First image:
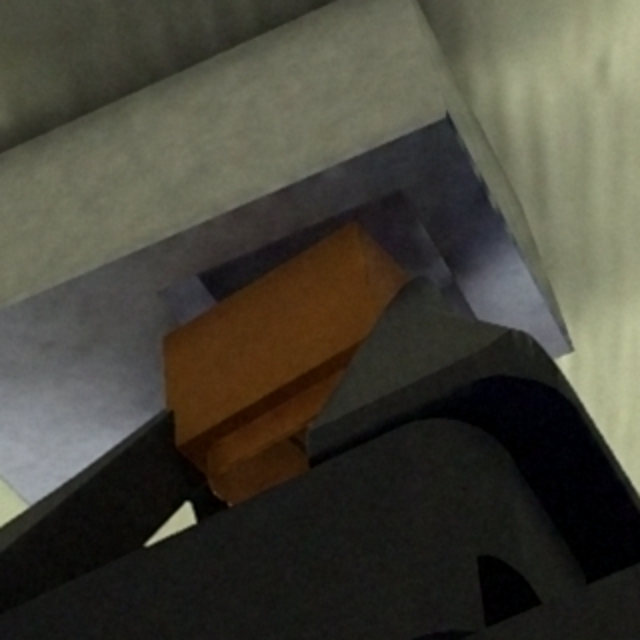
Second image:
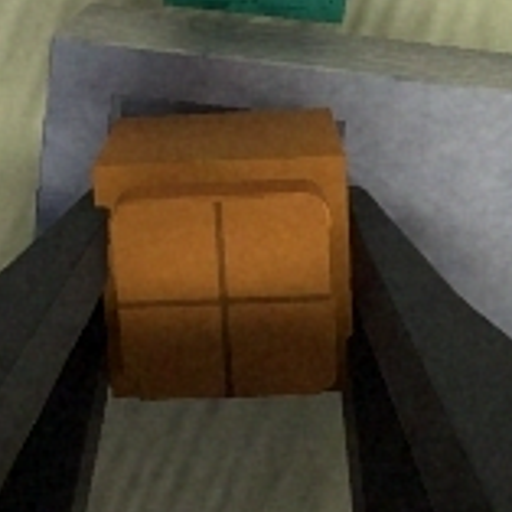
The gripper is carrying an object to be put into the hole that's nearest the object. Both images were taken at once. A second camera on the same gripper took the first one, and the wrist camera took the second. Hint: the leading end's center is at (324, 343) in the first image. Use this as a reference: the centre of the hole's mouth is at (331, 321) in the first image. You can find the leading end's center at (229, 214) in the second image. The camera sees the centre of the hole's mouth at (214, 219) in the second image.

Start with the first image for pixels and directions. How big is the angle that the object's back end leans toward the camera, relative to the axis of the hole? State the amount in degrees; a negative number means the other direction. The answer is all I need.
2
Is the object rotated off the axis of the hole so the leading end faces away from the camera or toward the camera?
away
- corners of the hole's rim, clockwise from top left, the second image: (111, 92), (346, 121), (314, 341), (88, 313)
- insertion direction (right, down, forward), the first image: [-0.11, -0.60, 0.79]
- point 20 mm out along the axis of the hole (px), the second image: (209, 284)
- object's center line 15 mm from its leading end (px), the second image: (226, 264)
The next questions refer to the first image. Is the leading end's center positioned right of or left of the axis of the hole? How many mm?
left, 1.5 mm
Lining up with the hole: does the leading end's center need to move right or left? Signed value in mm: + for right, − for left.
1.5
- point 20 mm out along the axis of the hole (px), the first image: (353, 439)
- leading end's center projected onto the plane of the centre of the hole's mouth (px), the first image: (323, 334)
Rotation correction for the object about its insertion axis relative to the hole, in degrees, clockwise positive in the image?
+10
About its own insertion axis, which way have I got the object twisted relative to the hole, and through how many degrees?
Counterclockwise, through 10 degrees.
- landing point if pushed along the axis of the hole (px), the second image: (229, 210)
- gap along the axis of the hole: 1.7 mm
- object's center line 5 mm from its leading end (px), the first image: (329, 370)
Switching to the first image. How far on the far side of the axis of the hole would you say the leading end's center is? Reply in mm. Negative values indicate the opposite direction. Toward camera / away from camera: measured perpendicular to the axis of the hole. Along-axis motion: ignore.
2.3
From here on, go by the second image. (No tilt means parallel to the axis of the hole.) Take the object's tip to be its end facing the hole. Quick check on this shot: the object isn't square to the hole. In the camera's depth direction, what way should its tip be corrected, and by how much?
Away from the camera, 2°
